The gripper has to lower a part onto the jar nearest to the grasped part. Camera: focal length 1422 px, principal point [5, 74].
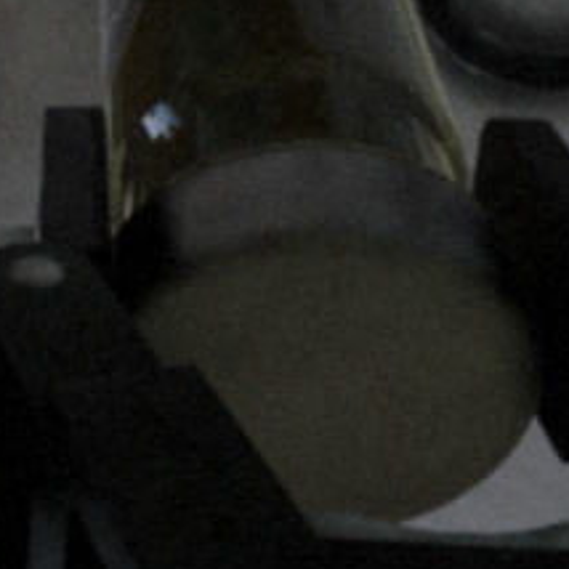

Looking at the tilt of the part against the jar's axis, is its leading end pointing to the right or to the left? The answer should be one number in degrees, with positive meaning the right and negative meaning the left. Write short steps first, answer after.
Leading end at [300, 306]
10 mm back along its center line: [311, 372]
If it were straight, that would be at [312, 373]
The difference has a component of 0.3 px to the left
At about 9.78 px/mm, that's 0.3 / 9.78 = 0.0 mm
Its rear end leans asin(0.0 / 10) = 0° that way
Final answer: 0
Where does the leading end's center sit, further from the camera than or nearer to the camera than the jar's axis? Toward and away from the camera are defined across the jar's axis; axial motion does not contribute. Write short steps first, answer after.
Leading end at [300, 306], jar at [297, 267]
Gap along the axis ≈ 11.1 mm
Pushed straight on, it lands at [289, 239]
Its miss has a component of 29.4 px nearer to the camera
Scale that way ≈ 6.4 px/mm
Offset = 29.4 / 6.4 = 4.6 mm
Final answer: Nearer
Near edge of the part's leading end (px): [272, 141]
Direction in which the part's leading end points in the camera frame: [0.06, -0.56, 0.83]
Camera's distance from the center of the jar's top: 17.3 cm
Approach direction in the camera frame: [0.05, -0.57, 0.82]
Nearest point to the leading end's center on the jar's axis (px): [309, 335]
